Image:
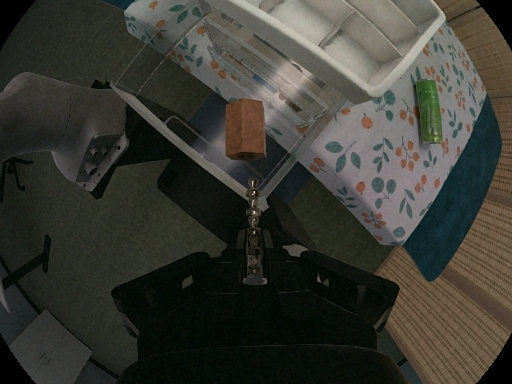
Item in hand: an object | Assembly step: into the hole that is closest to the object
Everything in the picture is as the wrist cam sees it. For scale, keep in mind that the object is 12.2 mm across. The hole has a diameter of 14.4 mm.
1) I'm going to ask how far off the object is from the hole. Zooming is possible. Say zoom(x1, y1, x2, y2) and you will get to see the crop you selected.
zoom(190, 130, 300, 240)
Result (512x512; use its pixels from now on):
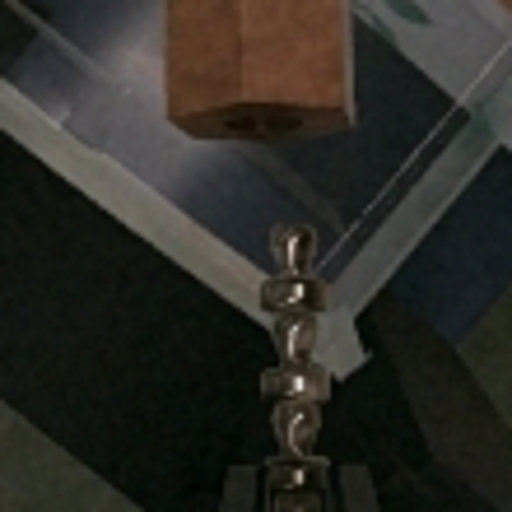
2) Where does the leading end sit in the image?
(293, 226)
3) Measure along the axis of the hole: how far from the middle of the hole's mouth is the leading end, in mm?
19.4 mm
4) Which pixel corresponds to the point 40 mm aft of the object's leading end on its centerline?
(296, 453)
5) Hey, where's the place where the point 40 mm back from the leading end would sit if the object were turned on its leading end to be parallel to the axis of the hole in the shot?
(300, 451)
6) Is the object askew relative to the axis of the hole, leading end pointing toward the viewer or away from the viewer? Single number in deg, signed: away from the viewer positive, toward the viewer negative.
6
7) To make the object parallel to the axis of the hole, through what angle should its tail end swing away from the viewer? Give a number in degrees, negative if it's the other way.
6
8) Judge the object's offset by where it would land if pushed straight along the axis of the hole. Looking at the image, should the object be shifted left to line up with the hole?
Yes
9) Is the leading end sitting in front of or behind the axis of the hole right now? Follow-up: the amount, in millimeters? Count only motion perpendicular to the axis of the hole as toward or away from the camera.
Can't tell exactly from this view: probably between 16.0 mm in front and 1.0 mm behind. I'd look again from closer, or from another side.
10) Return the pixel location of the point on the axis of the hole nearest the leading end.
(266, 229)
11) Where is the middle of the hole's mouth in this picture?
(263, 124)
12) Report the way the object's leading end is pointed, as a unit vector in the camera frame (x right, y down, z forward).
[-0.02, -0.99, 0.15]
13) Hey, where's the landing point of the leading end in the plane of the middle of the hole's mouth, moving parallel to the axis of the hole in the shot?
(290, 119)
